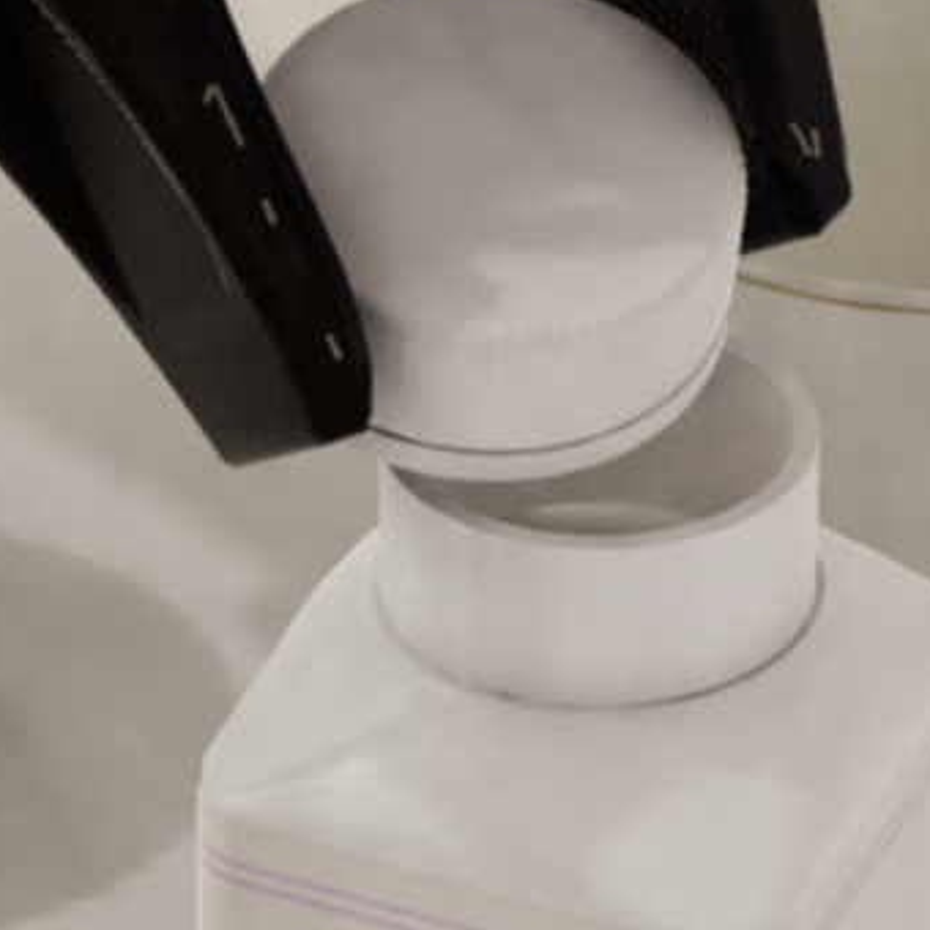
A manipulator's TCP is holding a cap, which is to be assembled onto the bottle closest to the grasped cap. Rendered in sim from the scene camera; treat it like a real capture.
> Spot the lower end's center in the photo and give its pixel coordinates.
(478,288)
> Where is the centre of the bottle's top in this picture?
(598,426)
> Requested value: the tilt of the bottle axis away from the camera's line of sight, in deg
57°
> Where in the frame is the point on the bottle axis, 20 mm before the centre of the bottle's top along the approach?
(599,219)
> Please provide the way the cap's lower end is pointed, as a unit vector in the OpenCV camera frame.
[-0.06, 0.61, 0.79]
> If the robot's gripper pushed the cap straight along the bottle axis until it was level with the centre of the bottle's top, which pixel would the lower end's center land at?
(478,378)
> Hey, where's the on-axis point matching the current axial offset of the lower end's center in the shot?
(599,335)
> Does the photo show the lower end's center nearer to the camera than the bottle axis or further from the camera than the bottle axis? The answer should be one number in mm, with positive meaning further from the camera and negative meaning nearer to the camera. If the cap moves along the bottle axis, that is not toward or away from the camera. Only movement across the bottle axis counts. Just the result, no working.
7.6
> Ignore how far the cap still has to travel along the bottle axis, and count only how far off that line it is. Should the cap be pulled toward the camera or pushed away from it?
pulled
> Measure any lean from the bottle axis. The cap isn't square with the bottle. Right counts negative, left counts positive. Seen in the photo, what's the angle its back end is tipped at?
-5°
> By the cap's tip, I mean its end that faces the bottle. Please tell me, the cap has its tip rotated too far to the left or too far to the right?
Too far to the left.
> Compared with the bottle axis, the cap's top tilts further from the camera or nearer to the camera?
nearer
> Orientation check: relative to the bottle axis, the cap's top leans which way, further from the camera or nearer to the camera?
nearer
